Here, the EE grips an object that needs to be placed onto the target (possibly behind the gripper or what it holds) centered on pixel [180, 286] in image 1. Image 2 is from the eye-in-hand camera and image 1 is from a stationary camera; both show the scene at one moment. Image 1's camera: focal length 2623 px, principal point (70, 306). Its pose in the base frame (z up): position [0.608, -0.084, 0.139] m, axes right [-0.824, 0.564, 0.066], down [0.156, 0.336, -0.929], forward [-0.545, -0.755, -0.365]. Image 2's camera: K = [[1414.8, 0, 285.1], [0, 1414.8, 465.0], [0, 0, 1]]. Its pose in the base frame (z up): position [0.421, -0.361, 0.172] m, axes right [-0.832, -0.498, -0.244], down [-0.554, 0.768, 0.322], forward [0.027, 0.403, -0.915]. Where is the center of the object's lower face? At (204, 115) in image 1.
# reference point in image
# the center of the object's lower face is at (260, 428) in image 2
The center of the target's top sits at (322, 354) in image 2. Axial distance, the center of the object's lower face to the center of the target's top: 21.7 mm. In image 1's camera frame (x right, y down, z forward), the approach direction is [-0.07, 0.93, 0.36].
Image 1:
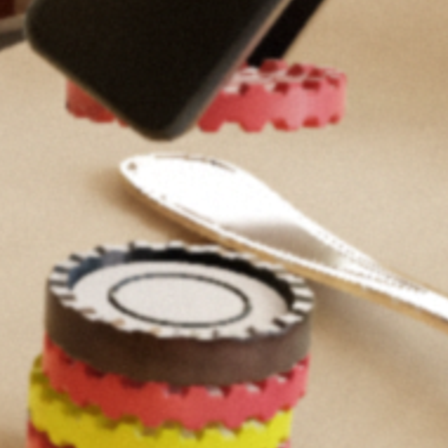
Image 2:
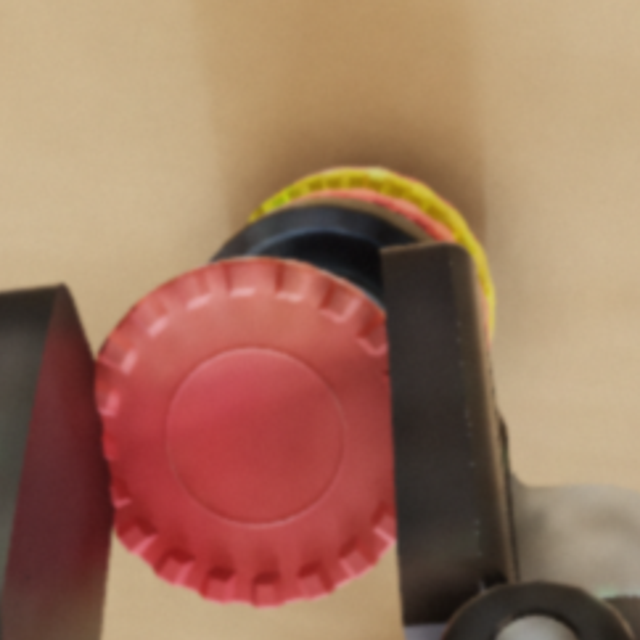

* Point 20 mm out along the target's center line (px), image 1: (194, 124)
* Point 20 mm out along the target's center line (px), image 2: (275, 408)
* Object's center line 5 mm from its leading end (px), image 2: (253, 439)
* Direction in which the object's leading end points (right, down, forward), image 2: [0.10, -0.22, 0.97]
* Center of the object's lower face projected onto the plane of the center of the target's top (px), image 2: (313, 368)
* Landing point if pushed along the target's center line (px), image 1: (189, 291)

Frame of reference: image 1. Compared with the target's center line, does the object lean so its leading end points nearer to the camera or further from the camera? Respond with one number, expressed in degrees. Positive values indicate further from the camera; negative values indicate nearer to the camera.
-10

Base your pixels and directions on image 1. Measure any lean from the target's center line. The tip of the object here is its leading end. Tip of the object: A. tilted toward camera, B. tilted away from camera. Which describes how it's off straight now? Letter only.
A

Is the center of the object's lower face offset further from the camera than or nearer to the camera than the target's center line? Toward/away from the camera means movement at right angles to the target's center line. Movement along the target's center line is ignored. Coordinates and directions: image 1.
Nearer

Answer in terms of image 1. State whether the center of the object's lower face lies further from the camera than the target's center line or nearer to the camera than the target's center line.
Nearer

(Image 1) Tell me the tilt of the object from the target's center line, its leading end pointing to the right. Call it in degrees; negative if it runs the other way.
3

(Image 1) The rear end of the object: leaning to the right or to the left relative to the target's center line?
Left
